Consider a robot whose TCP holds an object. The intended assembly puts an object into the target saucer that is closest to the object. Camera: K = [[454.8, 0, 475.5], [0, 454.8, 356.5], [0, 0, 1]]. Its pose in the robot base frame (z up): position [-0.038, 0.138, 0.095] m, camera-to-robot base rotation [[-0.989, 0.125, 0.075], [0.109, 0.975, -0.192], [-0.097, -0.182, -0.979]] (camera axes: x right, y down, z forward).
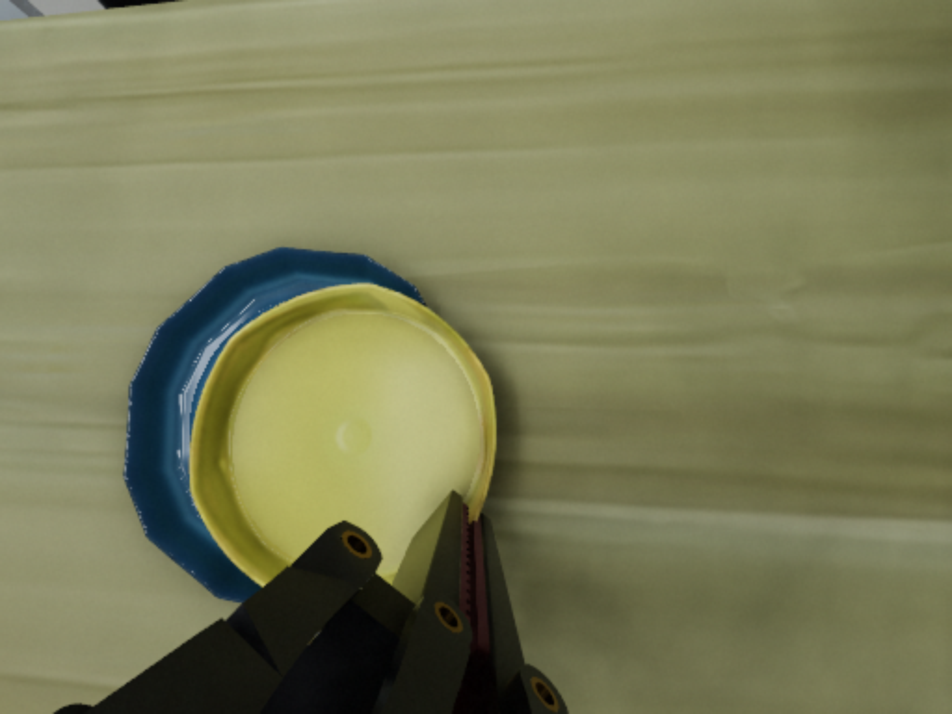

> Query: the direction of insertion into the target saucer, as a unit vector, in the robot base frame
[0.00, 0.00, -1.00]
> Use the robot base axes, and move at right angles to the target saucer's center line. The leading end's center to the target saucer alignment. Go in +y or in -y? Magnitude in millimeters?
-y, 11.5 mm
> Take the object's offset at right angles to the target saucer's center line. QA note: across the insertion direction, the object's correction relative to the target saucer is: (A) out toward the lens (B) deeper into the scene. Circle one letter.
B
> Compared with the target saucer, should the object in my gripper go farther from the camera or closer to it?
It should go farther from the camera.
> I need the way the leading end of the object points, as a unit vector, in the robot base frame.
[0.00, 0.00, -1.00]
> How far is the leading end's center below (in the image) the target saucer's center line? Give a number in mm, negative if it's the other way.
6.2
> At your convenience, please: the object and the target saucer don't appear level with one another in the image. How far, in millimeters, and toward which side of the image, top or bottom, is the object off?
Toward the bottom, 6.2 mm
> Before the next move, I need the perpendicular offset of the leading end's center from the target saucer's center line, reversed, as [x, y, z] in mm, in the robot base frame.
[26.8, -11.5, 0.0]
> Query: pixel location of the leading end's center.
(355, 436)
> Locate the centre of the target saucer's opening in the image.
(287, 414)
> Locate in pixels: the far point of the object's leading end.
(231, 426)
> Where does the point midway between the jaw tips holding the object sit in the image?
(451, 533)
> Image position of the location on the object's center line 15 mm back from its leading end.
(339, 435)
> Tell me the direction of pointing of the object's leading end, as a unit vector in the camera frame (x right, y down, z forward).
[0.10, 0.18, 0.98]
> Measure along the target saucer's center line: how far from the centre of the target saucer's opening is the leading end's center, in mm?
0.6 mm
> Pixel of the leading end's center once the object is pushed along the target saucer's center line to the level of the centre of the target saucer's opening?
(355, 436)
